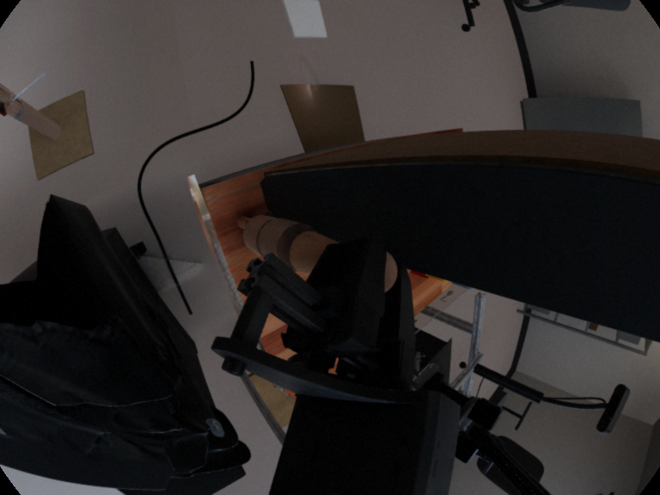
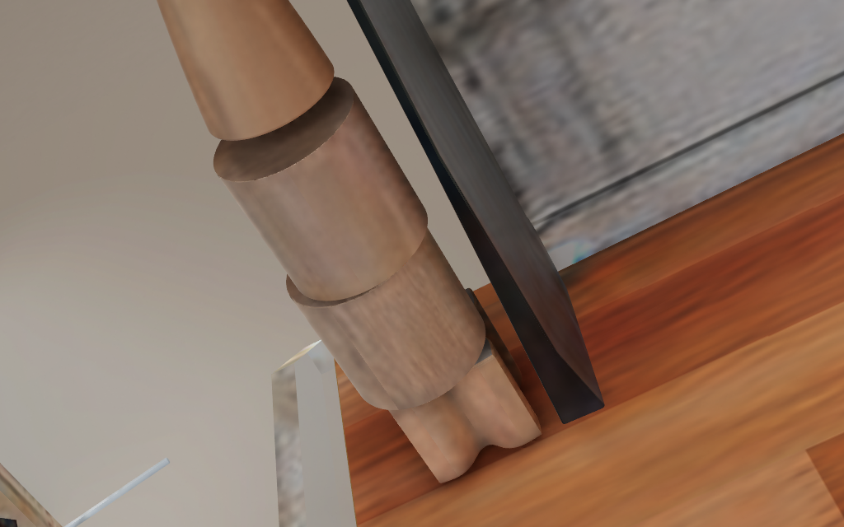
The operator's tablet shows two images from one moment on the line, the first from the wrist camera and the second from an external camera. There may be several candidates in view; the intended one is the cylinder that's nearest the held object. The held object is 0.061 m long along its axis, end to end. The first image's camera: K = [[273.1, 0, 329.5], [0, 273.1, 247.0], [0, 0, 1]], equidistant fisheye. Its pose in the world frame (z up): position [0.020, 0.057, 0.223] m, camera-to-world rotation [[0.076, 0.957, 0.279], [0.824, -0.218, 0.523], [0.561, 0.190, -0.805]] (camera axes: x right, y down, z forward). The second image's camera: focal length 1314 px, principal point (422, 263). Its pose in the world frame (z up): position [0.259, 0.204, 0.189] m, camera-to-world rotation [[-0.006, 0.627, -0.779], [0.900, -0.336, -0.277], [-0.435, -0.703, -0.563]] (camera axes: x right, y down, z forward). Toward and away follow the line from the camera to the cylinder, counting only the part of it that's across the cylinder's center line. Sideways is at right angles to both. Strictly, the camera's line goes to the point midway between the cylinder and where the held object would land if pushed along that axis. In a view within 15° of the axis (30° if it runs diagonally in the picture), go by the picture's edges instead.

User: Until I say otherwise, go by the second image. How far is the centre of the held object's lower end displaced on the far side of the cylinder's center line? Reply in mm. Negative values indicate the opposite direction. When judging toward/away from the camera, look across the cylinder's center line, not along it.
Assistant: -2.3
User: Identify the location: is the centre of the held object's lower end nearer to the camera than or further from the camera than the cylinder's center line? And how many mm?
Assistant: 2.3 mm nearer
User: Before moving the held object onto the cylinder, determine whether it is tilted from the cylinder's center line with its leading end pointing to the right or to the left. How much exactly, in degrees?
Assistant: 3.9° left
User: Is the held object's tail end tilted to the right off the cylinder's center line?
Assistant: Yes
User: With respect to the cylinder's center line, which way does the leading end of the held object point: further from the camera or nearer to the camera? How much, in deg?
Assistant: 0.4° nearer
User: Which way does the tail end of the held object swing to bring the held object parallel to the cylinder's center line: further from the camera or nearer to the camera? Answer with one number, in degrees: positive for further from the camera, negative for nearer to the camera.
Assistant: -0.4
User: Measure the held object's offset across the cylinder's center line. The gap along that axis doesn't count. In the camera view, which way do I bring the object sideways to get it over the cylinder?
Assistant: To the left
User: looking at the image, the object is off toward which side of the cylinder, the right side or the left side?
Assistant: the right side
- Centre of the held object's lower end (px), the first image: (307, 252)
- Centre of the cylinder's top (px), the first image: (299, 247)
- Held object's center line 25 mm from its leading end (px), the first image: (335, 260)
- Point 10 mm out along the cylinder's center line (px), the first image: (307, 251)
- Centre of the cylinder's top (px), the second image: (282, 127)
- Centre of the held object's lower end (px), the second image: (271, 98)
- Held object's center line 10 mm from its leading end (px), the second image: (245, 51)
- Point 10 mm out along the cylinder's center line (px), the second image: (254, 83)
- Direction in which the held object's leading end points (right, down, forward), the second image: [0.38, 0.74, 0.55]
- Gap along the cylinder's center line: 6.8 mm
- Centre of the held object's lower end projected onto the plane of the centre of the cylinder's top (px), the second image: (290, 128)
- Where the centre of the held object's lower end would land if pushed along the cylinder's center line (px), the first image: (302, 250)
